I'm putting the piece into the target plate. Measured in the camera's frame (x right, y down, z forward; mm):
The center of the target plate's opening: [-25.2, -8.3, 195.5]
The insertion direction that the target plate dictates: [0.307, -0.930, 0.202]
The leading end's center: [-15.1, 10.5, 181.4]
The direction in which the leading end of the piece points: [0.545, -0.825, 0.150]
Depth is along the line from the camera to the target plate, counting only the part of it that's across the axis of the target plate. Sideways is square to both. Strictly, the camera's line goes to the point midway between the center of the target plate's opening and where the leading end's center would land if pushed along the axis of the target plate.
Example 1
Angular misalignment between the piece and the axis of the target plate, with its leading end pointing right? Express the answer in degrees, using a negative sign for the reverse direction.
+14.6
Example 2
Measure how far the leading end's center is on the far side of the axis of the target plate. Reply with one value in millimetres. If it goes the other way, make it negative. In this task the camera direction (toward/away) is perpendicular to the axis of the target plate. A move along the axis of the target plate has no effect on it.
-12.3
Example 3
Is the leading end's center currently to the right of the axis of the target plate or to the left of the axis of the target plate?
Right
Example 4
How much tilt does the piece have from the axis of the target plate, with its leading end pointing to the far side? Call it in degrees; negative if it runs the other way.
-4.3
